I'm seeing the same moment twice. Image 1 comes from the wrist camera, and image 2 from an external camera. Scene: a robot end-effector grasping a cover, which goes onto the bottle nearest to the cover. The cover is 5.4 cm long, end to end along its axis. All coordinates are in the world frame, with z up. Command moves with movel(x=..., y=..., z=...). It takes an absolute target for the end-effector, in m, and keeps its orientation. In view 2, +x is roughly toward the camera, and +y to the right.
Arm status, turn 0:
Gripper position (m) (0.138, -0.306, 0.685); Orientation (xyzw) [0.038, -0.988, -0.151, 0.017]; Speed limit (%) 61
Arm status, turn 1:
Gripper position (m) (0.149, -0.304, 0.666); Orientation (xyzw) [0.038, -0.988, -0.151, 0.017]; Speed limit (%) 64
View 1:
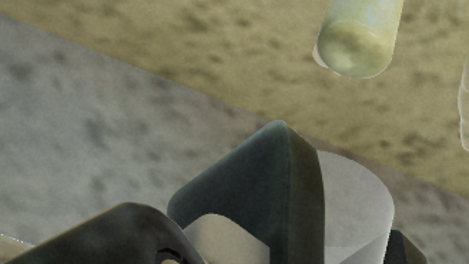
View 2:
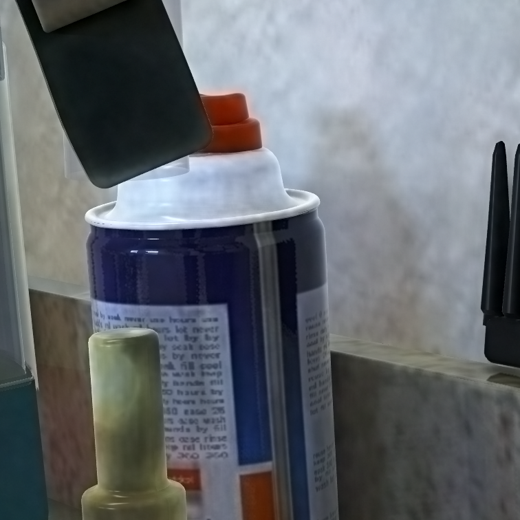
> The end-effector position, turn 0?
(0.138, -0.306, 0.685)
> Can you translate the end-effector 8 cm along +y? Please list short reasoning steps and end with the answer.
Now at (0.149, -0.304, 0.666)
Move by (0.000, 0.080, 0.000)
x: 0.149 + 0.000 = 0.149
y: -0.304 + 0.080 = -0.224
z: 0.666 + 0.000 = 0.666
So: movel(x=0.149, y=-0.224, z=0.666)
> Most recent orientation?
[0.038, -0.988, -0.151, 0.017]
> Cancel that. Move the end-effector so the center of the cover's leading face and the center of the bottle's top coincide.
movel(x=0.152, y=-0.307, z=0.639)
